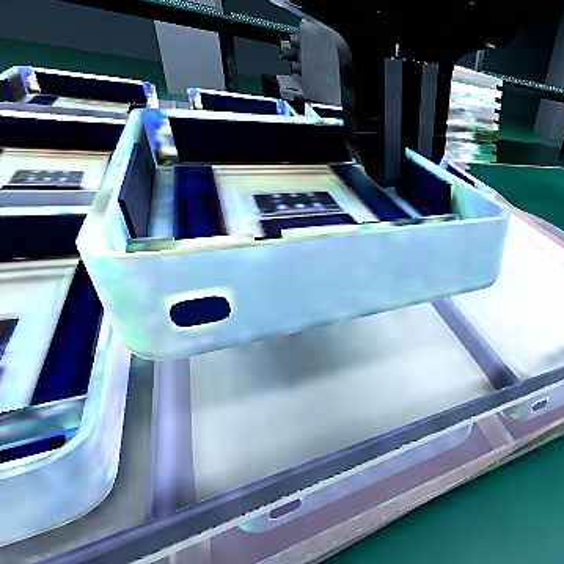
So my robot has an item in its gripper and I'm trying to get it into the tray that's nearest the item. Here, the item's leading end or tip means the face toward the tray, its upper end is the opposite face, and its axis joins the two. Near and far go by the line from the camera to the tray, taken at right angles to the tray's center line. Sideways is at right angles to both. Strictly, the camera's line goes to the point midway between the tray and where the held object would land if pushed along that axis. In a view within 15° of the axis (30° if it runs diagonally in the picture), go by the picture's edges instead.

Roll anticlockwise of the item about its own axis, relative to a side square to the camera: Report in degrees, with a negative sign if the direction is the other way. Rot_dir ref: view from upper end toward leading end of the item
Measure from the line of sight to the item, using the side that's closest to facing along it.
9

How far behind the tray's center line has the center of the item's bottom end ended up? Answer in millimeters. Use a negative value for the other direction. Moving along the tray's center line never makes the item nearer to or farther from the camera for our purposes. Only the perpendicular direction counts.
-8.7

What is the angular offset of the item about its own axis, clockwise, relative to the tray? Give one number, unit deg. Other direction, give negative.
-1

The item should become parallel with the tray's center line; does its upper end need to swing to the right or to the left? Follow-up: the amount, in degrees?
Right, 3°

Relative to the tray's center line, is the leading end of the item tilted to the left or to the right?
Right

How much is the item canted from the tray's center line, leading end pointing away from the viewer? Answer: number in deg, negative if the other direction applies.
-2

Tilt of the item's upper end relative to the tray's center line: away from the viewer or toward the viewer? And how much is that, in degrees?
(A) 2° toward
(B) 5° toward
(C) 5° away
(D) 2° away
D

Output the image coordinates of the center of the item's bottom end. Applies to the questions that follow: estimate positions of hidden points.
(303, 219)

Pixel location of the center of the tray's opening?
(325, 300)

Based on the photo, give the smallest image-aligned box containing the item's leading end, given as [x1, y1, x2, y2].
[128, 166, 505, 379]

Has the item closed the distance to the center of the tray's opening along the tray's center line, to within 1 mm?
No

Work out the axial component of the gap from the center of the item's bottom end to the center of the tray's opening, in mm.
34.3 mm

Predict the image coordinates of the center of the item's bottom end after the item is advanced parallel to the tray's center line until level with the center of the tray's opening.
(307, 316)

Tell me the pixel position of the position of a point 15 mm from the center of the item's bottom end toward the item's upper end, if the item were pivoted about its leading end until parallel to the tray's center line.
(301, 167)
